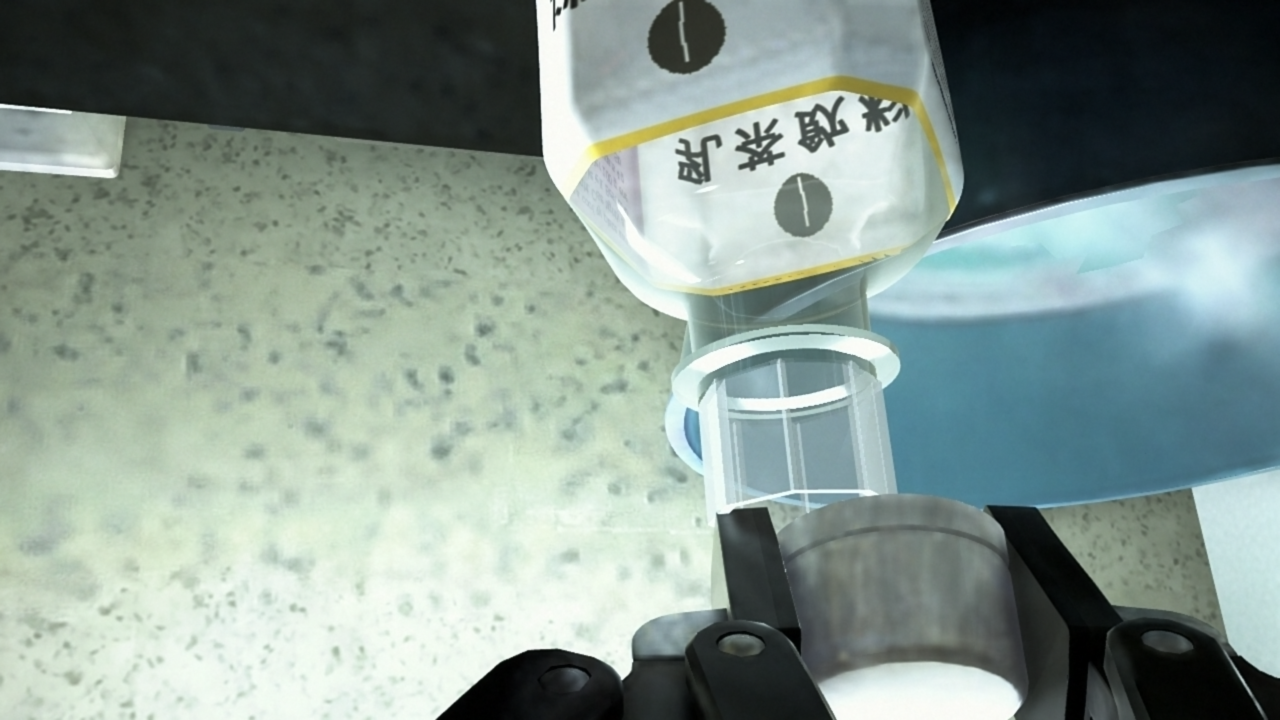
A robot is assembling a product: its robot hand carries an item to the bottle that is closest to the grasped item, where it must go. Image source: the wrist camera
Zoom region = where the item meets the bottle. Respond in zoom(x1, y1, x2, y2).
zoom(580, 160, 1140, 720)
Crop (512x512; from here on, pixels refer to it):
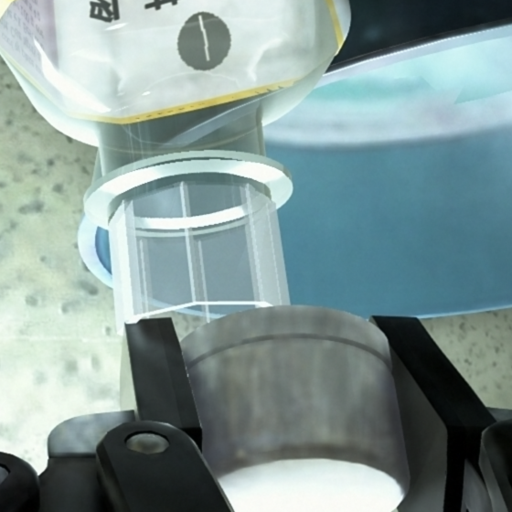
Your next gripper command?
Swing the item's back end 13.2° farther from the camera, pivoting on its leading end. Shift the item 10.4 mm left and 2.5 mm farther from the camera. Then slide it straight on.
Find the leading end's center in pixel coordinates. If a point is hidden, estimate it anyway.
(277,355)
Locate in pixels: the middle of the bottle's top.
(203,325)
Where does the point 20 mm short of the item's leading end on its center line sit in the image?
(293,487)
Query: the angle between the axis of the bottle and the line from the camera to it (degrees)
75.5°
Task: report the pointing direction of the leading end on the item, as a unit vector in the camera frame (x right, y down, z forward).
[0.01, -0.82, 0.58]
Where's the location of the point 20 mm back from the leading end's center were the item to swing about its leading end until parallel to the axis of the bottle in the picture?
(297,495)
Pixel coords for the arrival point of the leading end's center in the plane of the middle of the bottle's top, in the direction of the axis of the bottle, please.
(271,313)
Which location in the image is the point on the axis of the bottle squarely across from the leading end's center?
(208,366)
